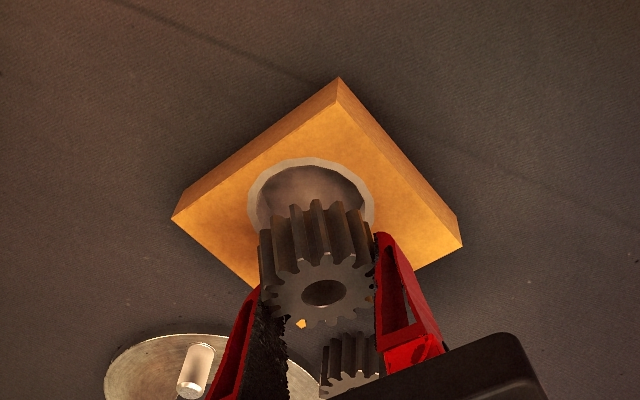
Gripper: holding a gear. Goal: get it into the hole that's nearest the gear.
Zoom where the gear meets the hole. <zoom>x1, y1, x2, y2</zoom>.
<zoom>200, 120, 440, 360</zoom>
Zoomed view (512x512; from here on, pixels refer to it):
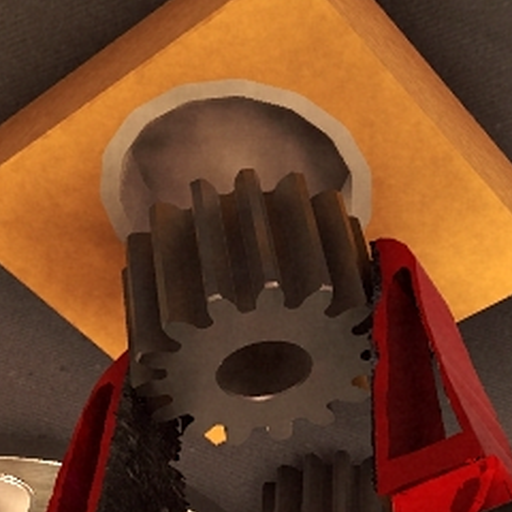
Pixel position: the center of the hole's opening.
[235, 195]
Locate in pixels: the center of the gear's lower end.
[242, 254]
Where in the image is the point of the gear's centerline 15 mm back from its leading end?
[255, 321]
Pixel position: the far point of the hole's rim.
[224, 283]
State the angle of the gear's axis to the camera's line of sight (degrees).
49
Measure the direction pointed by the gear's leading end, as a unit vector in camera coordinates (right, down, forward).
[-0.15, -0.69, 0.71]
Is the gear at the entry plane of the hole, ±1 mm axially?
No
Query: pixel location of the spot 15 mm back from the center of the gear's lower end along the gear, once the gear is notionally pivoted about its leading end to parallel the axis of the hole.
[235, 313]
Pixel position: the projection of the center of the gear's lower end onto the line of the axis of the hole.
[227, 253]
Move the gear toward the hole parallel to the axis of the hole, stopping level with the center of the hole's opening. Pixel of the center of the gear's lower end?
[249, 196]
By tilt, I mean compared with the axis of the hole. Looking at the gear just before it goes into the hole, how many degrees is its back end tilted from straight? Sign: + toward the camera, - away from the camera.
-7°
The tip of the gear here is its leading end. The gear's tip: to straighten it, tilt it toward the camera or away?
Away, by 7°.
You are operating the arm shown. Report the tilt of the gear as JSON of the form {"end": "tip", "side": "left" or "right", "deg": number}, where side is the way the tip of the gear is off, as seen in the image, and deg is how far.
{"end": "tip", "side": "left", "deg": 13}
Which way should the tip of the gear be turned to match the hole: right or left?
Right
